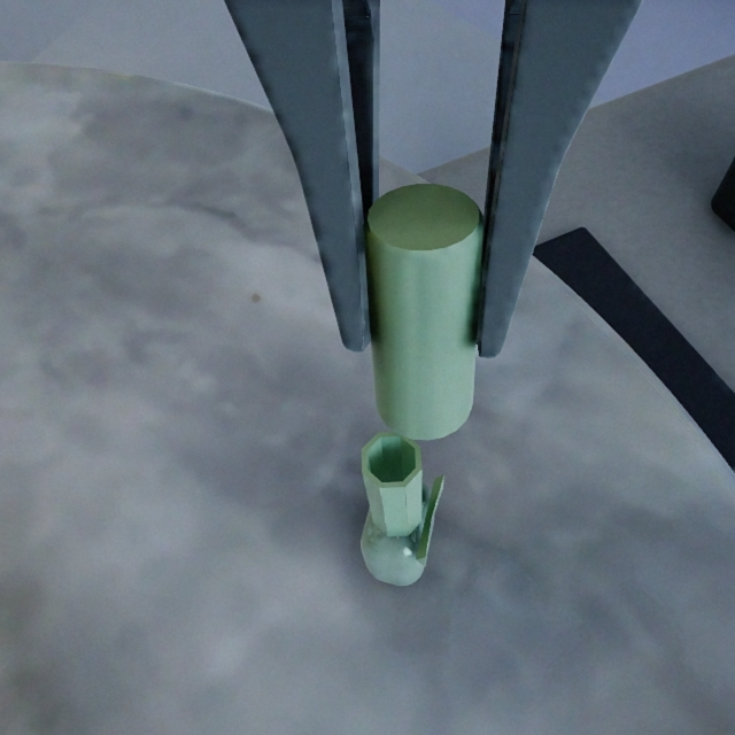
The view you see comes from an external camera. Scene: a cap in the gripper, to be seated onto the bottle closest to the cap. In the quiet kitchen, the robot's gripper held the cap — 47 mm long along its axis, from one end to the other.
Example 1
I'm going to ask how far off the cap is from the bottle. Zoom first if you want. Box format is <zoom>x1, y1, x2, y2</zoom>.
<zoom>220, 150, 620, 550</zoom>
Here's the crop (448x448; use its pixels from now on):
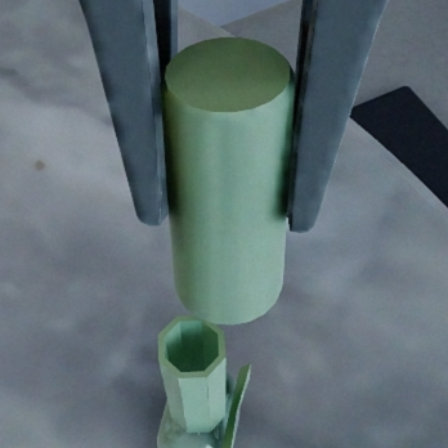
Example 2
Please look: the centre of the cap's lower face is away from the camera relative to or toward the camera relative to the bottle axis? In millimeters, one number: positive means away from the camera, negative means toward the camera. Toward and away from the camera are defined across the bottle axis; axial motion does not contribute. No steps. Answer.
2
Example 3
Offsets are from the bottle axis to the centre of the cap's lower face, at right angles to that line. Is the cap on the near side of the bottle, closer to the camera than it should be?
No
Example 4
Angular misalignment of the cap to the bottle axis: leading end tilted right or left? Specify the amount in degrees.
0 deg
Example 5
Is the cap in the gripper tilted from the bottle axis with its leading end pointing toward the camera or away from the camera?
Toward
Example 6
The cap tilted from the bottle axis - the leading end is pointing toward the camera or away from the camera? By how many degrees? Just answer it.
Toward, 9 deg
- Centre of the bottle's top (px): (191, 345)
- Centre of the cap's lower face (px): (227, 279)
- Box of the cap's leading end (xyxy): [174, 239, 282, 325]
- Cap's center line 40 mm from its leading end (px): (227, 113)
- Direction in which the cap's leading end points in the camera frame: [0.07, 0.65, 0.76]
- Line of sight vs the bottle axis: 23 deg
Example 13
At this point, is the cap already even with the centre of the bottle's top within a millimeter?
No
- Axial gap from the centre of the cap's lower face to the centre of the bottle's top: 27 mm
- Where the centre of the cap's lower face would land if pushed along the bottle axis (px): (227, 336)
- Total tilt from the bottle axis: 9 deg
